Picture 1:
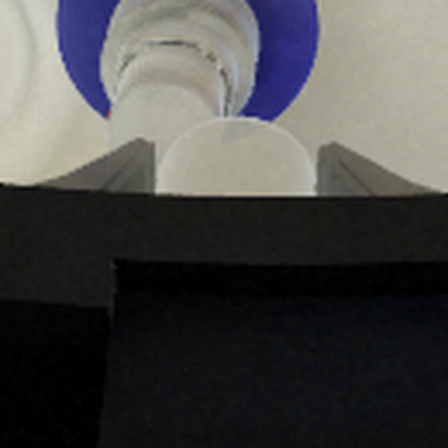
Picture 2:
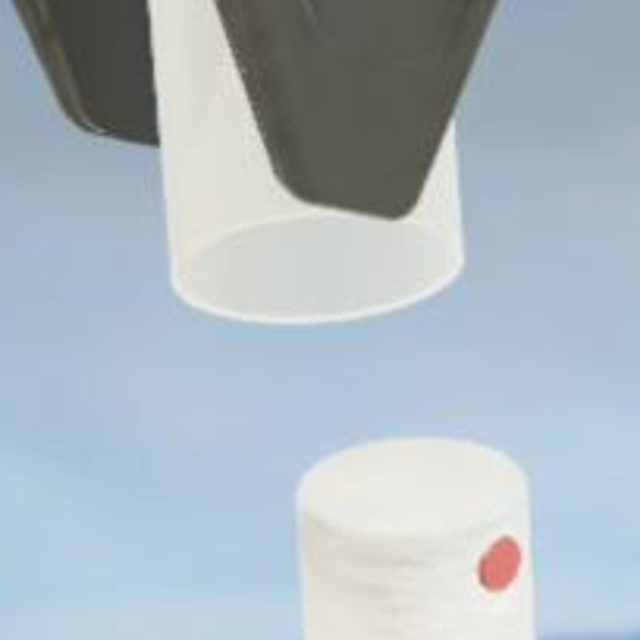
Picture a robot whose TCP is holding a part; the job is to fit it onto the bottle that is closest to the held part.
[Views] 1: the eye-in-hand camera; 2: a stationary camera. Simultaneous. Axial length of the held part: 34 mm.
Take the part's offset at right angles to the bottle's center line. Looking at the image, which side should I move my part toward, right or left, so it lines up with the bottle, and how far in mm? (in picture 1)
Left, 11.4 mm
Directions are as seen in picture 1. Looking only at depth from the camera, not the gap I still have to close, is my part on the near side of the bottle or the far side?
It's on the far side.
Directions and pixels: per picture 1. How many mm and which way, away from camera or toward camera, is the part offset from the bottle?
0.9 mm away from the camera.
